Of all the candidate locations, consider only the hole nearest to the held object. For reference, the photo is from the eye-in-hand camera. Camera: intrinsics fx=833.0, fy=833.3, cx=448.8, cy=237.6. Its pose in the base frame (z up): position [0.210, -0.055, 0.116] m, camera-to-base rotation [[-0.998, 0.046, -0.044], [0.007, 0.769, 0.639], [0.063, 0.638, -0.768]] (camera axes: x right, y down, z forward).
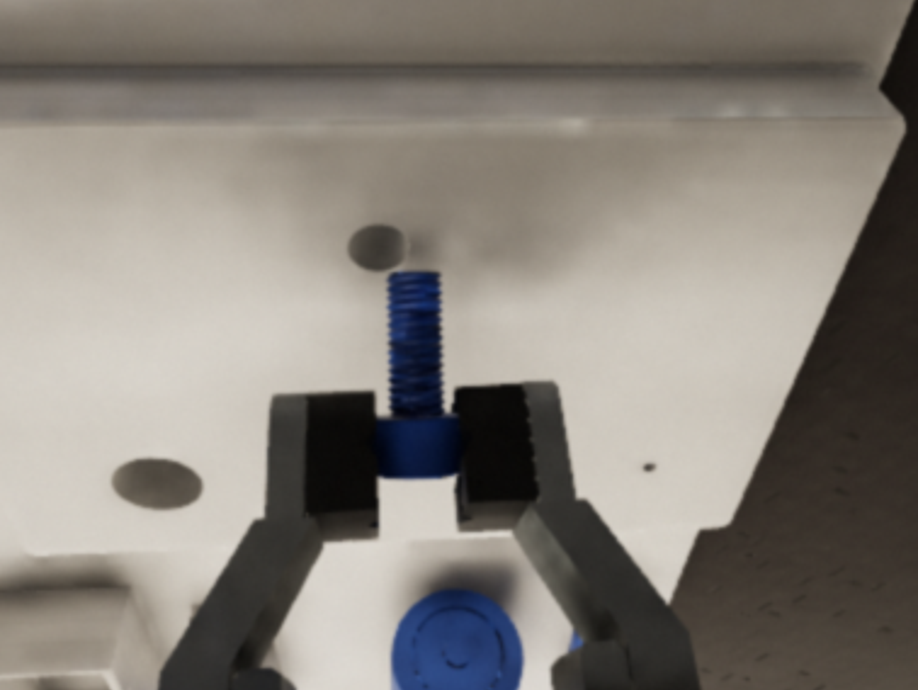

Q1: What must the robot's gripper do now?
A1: Tilt the held object's rear end 42.3° to the near side, pivoting on its leading end. Shift the held object 5 mm left. Then guide it straight in.
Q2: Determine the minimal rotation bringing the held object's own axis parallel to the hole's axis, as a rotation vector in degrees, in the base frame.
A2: [42, -2, 0]
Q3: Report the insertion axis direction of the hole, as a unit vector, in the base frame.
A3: [0.00, 0.00, -1.00]
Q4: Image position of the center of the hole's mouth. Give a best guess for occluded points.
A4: (378, 248)
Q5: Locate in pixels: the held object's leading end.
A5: (413, 273)
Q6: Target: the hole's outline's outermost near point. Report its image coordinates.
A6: (377, 225)
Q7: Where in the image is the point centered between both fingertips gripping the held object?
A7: (413, 392)
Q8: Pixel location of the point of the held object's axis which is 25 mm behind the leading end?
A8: (417, 449)
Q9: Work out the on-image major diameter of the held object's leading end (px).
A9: 57 px
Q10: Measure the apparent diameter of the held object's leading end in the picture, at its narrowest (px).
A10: 6 px
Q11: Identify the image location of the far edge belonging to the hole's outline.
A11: (379, 271)
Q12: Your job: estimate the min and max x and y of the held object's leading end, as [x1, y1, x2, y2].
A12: [385, 270, 442, 276]
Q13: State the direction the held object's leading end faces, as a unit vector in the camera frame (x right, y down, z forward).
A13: [-0.03, -0.99, 0.14]
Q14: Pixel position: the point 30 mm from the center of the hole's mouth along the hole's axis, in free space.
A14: (378, 406)
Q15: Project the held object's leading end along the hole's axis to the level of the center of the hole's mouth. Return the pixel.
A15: (412, 248)
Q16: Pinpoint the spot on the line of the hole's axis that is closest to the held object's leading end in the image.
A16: (378, 273)
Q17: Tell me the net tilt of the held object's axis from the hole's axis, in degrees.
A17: 42.3°
